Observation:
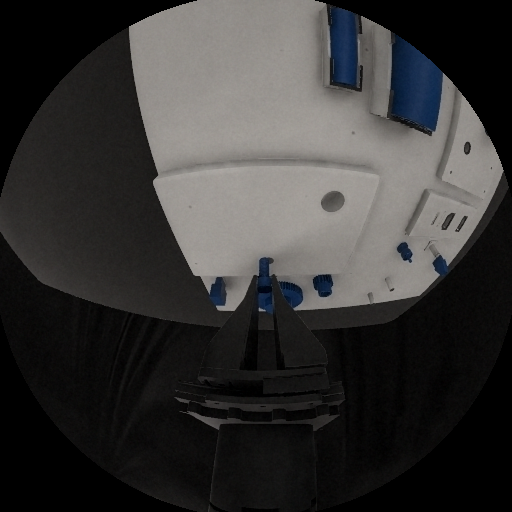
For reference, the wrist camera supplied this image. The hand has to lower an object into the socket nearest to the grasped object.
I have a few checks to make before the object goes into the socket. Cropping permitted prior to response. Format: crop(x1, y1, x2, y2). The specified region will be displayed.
crop(210, 220, 310, 320)
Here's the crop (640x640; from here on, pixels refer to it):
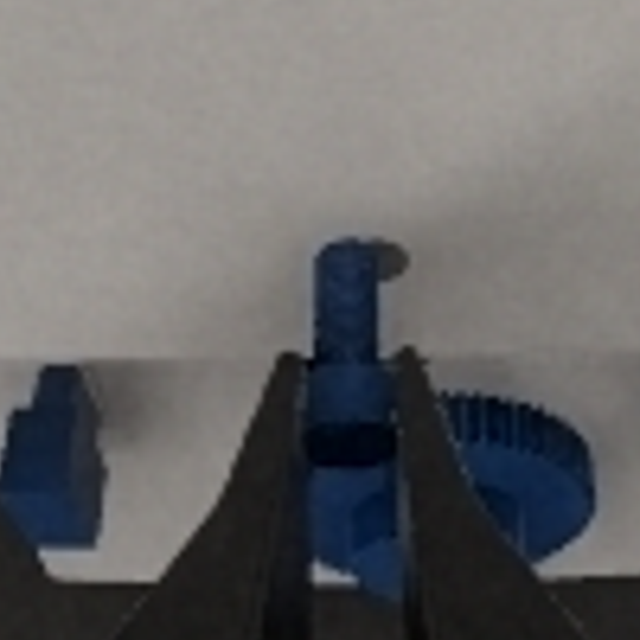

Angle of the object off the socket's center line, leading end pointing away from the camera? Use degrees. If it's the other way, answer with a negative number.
-2.0

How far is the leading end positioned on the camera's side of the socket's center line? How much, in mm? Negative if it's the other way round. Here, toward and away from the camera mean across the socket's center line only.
2
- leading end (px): (346, 258)
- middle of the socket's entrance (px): (375, 262)
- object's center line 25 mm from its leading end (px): (348, 421)
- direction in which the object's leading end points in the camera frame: [0.02, -0.77, 0.64]
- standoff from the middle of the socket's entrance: 1 mm
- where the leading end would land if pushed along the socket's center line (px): (346, 254)
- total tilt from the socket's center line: 2.0 degrees
